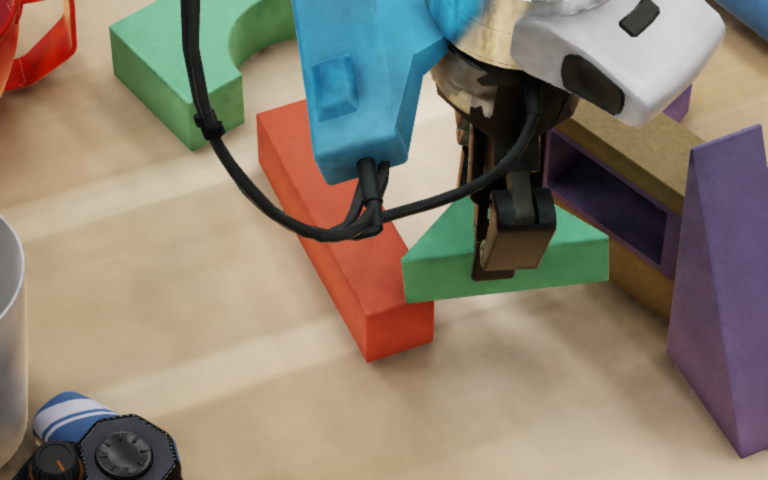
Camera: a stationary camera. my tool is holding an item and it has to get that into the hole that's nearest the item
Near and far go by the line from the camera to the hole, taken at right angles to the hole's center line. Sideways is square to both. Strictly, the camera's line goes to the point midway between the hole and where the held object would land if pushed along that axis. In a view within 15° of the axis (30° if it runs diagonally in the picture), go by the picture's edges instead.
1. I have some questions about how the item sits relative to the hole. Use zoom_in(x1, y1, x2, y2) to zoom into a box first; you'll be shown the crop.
zoom_in(438, 90, 768, 420)
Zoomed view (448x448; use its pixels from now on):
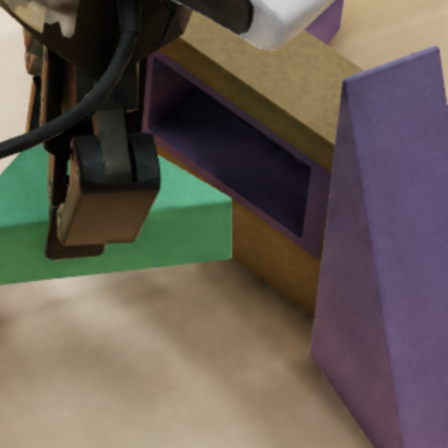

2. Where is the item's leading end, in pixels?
(150, 177)

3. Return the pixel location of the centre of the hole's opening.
(227, 147)

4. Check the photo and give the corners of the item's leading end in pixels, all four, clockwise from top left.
(67, 99), (233, 196), (234, 256), (71, 159)

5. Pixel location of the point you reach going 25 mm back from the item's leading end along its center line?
(109, 224)

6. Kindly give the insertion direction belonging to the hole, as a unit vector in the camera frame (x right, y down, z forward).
[0.70, -0.54, 0.47]

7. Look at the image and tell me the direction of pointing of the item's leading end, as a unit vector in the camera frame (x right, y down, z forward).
[0.62, -0.67, 0.41]

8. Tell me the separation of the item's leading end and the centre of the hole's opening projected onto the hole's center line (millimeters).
35.9

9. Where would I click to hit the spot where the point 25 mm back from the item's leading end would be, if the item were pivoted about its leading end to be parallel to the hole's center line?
(103, 215)

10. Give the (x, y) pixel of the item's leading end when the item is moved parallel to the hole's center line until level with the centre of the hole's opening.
(216, 125)

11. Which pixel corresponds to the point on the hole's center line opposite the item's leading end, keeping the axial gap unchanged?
(161, 199)

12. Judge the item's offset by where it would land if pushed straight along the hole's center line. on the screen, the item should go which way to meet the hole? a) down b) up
a

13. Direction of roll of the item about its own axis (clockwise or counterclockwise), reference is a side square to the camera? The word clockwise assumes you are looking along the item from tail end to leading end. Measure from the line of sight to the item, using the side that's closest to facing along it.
Counterclockwise

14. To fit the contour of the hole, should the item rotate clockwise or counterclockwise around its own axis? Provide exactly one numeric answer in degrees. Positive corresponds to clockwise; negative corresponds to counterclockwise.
-0.3

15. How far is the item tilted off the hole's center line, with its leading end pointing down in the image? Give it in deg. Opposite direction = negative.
-9.0

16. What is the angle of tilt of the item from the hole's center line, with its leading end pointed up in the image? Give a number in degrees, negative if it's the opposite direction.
9.0

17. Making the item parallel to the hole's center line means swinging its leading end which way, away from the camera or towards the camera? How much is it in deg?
3.7° away

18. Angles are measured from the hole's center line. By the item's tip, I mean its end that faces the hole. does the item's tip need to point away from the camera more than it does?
yes
